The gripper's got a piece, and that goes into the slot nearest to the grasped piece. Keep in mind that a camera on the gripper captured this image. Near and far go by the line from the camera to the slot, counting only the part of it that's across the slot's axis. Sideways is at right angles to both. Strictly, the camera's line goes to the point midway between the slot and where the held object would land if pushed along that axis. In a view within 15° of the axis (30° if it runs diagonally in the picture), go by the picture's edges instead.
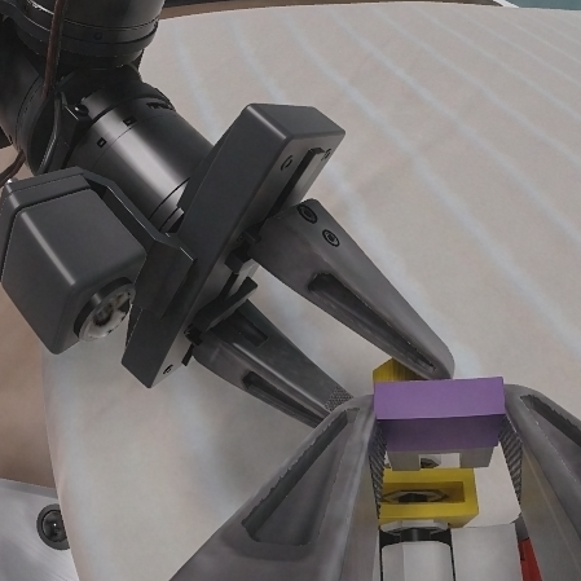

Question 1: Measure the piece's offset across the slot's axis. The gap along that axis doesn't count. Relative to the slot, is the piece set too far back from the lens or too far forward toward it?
Too far back from the lens, 4 mm.

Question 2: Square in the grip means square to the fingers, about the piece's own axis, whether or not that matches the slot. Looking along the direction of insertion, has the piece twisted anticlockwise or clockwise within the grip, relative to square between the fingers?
clockwise

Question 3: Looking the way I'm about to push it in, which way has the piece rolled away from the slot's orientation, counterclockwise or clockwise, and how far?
Clockwise, 2.3°.

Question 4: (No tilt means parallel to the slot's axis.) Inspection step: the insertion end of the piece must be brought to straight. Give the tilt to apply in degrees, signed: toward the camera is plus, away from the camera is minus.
6.7°

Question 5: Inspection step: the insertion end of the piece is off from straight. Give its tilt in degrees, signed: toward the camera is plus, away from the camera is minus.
-6.7°

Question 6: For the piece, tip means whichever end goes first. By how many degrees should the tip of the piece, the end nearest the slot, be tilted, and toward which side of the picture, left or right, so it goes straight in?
9.2° to the left

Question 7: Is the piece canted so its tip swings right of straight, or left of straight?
Right

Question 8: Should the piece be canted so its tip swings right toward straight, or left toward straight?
Left
